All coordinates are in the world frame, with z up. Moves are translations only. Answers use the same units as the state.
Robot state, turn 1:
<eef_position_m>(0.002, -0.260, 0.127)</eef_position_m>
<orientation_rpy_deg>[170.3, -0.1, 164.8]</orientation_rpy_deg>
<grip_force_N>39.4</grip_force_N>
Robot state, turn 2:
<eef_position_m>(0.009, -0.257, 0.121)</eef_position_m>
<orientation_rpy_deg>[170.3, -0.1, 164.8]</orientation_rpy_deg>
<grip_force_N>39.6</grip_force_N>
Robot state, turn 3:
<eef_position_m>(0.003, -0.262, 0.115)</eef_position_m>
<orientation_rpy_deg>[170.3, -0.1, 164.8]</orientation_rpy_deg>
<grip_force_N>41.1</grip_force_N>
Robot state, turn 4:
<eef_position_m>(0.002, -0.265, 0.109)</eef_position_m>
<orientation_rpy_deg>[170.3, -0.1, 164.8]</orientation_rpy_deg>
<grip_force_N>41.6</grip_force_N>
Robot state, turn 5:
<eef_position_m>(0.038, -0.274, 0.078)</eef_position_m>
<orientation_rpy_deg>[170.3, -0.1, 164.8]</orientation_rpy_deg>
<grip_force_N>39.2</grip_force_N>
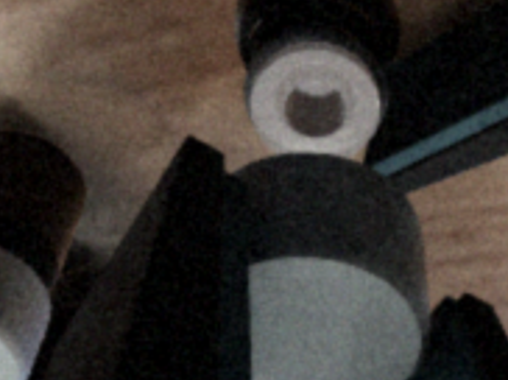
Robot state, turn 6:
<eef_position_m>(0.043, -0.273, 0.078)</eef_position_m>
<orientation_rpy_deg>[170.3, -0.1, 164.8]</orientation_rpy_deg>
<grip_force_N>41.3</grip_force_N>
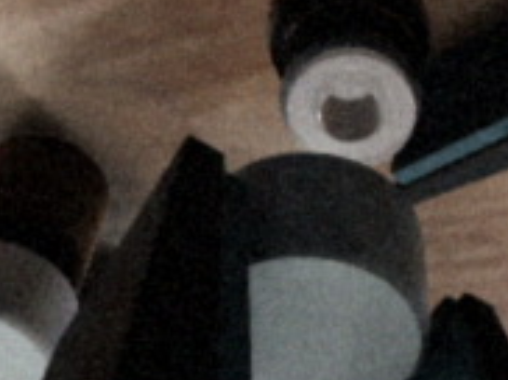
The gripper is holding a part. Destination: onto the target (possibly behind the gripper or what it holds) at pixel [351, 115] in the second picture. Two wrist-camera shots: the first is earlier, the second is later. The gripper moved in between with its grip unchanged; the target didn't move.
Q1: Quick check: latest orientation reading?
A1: [170.3, -0.1, 164.8]

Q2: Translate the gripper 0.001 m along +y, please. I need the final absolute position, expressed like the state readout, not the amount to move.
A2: (0.043, -0.272, 0.078)

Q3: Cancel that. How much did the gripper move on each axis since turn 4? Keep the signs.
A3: (0.041, -0.008, -0.031)

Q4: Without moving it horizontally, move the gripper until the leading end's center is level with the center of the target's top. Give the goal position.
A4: (0.043, -0.273, 0.058)
